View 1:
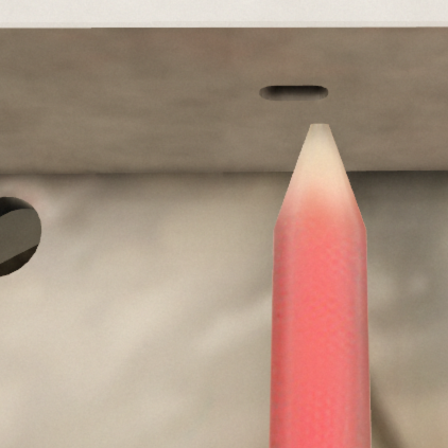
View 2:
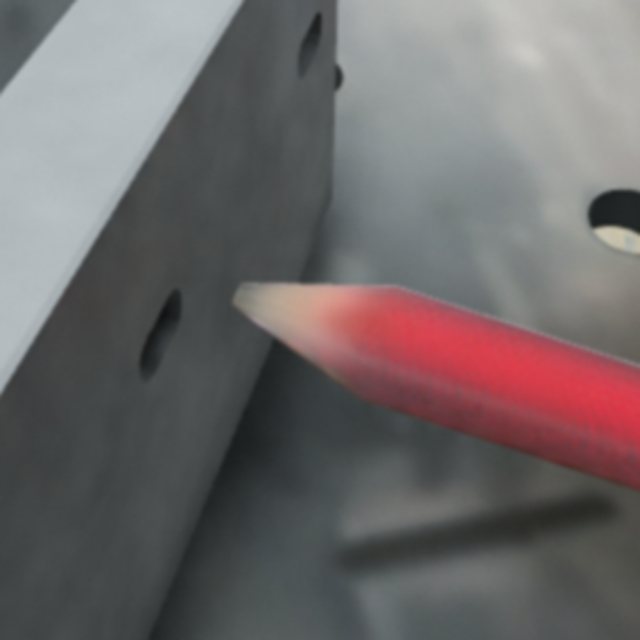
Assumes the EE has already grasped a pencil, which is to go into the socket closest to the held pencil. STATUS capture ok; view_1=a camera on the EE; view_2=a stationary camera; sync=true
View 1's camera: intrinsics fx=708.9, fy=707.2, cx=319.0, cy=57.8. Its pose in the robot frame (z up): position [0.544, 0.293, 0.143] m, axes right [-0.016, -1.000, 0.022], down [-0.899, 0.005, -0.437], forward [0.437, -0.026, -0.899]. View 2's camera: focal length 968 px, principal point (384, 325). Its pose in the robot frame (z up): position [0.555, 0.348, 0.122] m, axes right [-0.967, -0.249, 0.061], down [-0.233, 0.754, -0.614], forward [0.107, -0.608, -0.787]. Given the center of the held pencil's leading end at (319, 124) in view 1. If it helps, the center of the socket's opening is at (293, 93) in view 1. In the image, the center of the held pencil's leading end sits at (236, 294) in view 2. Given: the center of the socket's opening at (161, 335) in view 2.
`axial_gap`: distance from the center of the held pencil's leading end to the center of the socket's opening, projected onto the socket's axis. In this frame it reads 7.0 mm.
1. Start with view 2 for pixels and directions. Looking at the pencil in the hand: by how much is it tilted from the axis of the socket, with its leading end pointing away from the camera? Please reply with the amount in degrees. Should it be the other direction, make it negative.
-5
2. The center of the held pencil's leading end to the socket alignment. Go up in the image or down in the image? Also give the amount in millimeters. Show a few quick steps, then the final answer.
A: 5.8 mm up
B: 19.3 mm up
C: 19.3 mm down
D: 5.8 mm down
Leading end at (236, 294), socket at (161, 335)
Gap along the axis ≈ 7.0 mm
Pushed straight in, it lands at (170, 278)
Its miss has a component of 57.3 px up in the image
Scale that way ≈ 9.84 px/mm
Offset = 57.3 / 9.84 = 5.8 mm
So: D
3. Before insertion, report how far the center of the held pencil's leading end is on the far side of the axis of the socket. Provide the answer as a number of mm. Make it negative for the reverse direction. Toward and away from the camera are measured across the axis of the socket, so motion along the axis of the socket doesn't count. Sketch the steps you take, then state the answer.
View 2: leading end at (236, 294), socket at (161, 335)
View 1: leading end at (319, 124), socket at (293, 93)
Let g be the gap along the axis, d the offset away from view 2's camera, and s the offset downward in view 2
s ≈ -5.8 mm
In view 2 it looks 6.1 mm out along the axis: 0.95 g + 0.32 d + 0.01 s = 6.1
In view 1 it looks 3.7 mm across the axis (right is positive): 0.59 d - 0.81 s = 3.7
Solving: g = 7.1 mm, d = -1.7 mm
So: -1.7
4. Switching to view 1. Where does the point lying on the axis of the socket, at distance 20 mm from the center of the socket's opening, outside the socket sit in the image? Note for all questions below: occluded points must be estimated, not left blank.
(293, 222)
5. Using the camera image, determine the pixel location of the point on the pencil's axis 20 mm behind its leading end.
(319, 268)
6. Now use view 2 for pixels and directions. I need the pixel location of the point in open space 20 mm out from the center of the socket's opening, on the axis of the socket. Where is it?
(349, 382)
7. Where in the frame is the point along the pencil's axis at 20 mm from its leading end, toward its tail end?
(426, 356)
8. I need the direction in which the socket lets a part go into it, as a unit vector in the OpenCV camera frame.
[-0.97, -0.23, 0.11]
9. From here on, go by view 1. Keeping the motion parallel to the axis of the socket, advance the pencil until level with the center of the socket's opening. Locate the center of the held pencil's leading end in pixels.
(318, 80)
